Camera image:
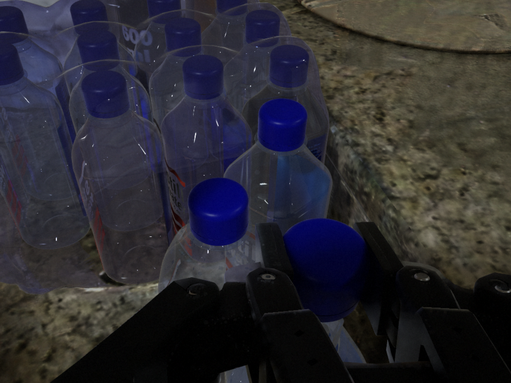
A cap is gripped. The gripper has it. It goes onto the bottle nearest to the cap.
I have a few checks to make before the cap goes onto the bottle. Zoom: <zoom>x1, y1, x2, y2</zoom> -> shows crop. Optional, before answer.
<zoom>240, 223, 400, 383</zoom>
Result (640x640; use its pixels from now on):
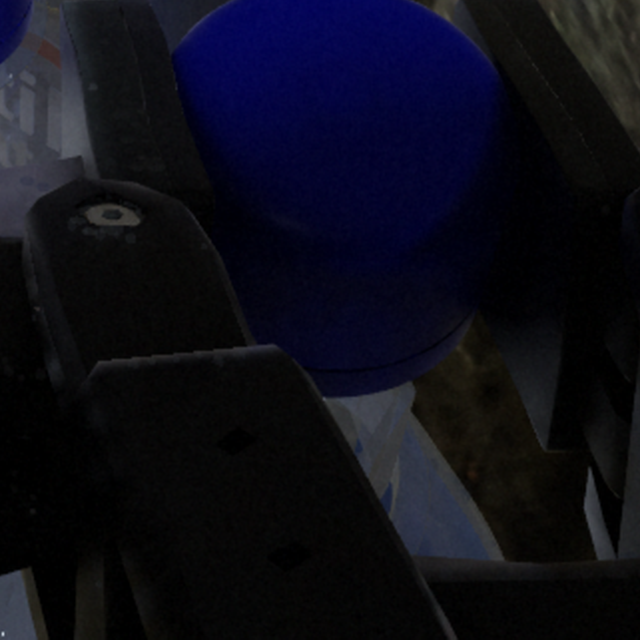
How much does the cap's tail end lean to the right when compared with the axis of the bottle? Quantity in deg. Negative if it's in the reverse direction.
0.3
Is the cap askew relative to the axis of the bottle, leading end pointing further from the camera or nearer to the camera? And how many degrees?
Further, 0.1 degrees
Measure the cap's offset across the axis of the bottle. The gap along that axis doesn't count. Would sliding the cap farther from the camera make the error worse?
No
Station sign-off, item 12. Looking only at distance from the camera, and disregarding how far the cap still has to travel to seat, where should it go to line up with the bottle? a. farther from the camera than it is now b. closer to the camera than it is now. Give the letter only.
a
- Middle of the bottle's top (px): (288, 368)
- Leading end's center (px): (311, 250)
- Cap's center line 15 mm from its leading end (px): (333, 139)
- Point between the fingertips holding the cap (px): (291, 104)
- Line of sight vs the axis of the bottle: 33.5 degrees
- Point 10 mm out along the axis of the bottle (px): (300, 307)
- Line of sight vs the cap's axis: 36.9 degrees
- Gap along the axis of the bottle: 0.0232 m
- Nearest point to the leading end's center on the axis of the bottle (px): (317, 220)
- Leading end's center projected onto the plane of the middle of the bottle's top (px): (282, 397)
